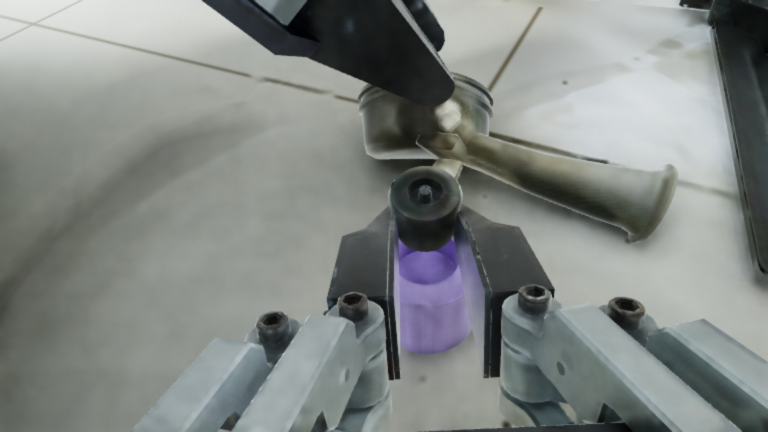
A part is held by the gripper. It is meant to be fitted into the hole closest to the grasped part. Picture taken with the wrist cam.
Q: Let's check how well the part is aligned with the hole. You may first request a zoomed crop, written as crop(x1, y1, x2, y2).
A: crop(350, 130, 550, 330)
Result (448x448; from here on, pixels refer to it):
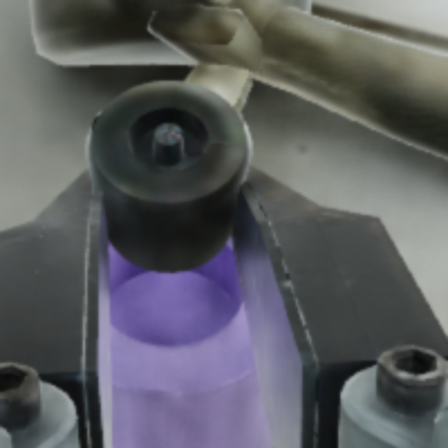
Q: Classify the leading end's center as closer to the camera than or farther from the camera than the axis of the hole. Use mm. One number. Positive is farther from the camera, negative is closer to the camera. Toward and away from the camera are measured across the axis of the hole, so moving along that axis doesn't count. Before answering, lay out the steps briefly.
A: Leading end at [168, 222], hole at [168, 281]
Gap along the axis ≈ 17.1 mm
Pushed straight in, it lands at [169, 295]
Its miss has a component of 13.7 px closer to the camera
Scale that way ≈ 5.35 px/mm
Offset = 13.7 / 5.35 = 2.6 mm
Answer: -2.6
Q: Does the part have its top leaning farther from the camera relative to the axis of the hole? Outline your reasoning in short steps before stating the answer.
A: If it were straight, the part would be seen about 40° from end-on
It's seen about 33° from end-on
Its top leans 40 - 33 = 7° closer to the camera, so its leading end points farther from the camera
Answer: No
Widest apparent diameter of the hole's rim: 153 px
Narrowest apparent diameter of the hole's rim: 123 px
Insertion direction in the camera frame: [0.08, 0.66, 0.74]
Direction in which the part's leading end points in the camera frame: [0.07, 0.57, 0.82]
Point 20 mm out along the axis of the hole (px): [166, 195]
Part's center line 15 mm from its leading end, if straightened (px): [166, 147]
